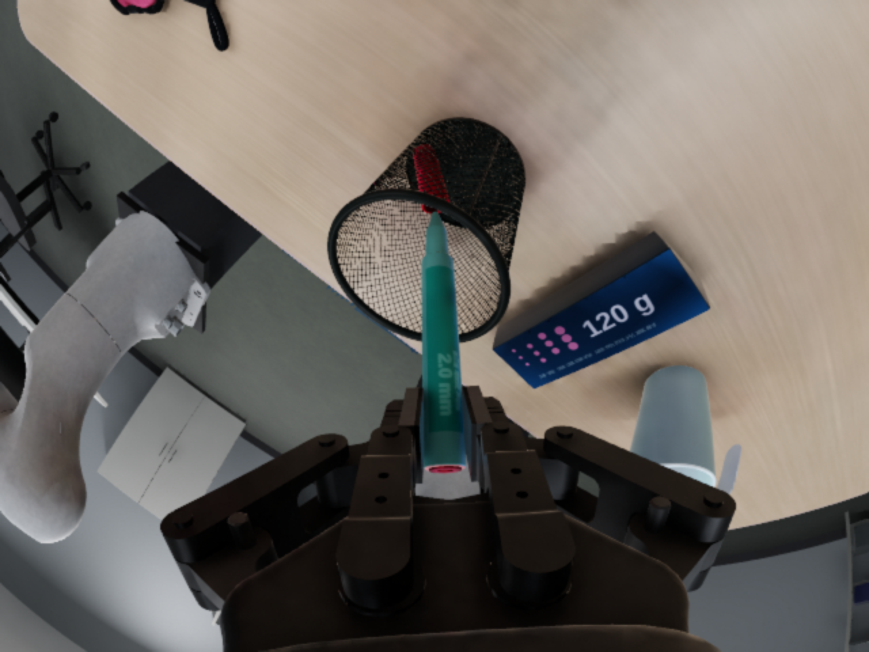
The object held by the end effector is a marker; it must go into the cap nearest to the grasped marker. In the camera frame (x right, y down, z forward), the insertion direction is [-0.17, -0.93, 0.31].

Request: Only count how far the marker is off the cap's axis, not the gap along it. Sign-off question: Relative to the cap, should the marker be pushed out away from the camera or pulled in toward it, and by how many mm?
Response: Out away from the camera, 4.3 mm
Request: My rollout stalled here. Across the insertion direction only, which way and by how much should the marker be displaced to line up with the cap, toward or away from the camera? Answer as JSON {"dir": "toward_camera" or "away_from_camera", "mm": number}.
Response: {"dir": "away_from_camera", "mm": 4.3}
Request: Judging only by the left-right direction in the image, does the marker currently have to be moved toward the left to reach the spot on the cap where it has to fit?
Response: No
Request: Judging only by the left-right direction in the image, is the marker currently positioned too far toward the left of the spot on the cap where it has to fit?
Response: Yes
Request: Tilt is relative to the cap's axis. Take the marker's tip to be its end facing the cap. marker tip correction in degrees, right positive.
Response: -6.7
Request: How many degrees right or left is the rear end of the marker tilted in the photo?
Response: 6.7° left.
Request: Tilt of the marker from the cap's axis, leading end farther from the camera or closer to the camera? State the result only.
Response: farther
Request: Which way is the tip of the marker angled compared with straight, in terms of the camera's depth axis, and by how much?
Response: Away from the camera, 12.8°
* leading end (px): (435, 213)
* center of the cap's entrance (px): (436, 205)
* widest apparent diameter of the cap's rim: 24 px
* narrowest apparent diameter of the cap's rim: 14 px
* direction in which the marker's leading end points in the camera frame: [-0.03, -0.86, 0.50]
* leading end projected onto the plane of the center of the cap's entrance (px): (433, 201)
